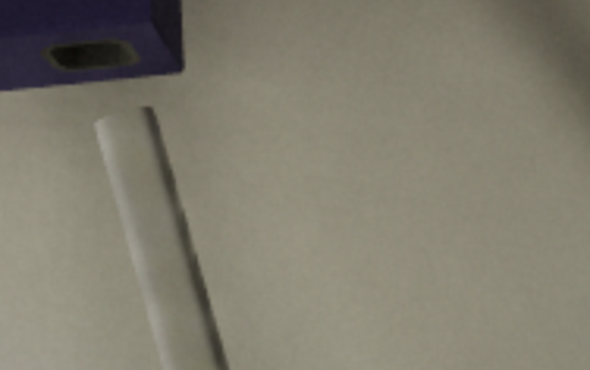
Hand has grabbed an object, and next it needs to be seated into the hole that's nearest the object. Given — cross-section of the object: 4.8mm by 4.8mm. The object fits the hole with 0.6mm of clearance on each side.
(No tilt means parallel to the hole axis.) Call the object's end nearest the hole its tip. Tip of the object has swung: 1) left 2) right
1

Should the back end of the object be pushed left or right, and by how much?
Left, 12.6°

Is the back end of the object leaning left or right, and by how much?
Right, 12.6°

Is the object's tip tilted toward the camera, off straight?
No.

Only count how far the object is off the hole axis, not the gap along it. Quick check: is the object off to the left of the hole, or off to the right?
It's off to the right.

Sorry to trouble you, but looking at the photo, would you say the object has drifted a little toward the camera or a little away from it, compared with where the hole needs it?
away
